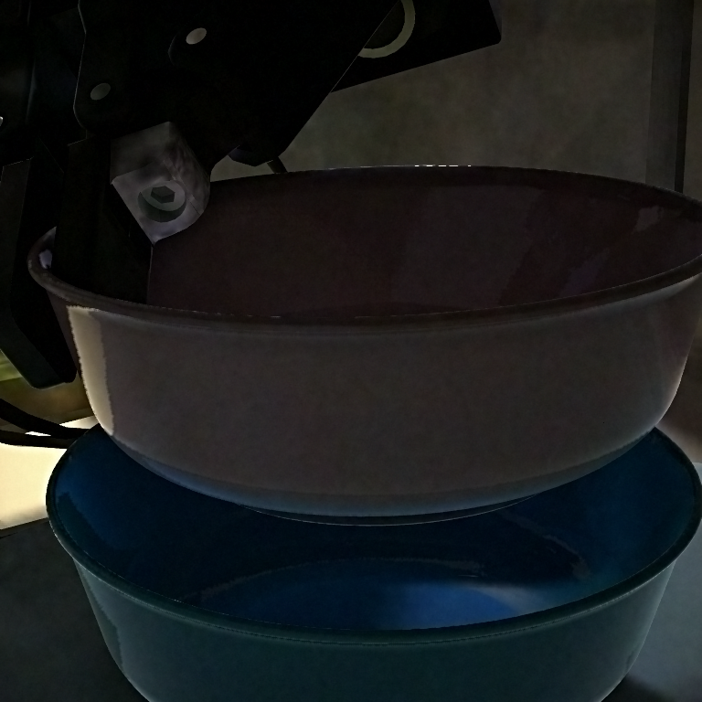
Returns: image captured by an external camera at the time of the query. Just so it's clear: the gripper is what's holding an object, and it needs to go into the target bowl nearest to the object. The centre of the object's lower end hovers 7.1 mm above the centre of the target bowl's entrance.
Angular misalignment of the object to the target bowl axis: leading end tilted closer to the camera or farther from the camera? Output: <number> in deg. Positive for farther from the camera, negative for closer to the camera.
-4

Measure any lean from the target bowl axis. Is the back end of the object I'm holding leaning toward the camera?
No.

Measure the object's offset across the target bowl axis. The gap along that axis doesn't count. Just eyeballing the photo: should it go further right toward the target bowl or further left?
It should go further left.

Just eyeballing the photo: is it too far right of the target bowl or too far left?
It's too far right.

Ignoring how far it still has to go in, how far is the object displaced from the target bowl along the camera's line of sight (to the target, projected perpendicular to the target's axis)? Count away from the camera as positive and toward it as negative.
-8.3 mm

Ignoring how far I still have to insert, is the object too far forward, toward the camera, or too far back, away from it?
It's too far forward.

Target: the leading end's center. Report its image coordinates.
(386, 457)

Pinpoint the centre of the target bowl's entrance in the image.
(373, 474)

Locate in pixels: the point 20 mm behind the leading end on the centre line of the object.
(382, 346)

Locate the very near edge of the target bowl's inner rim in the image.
(370, 629)

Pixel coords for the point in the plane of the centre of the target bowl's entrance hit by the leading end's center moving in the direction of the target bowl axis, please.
(386, 494)
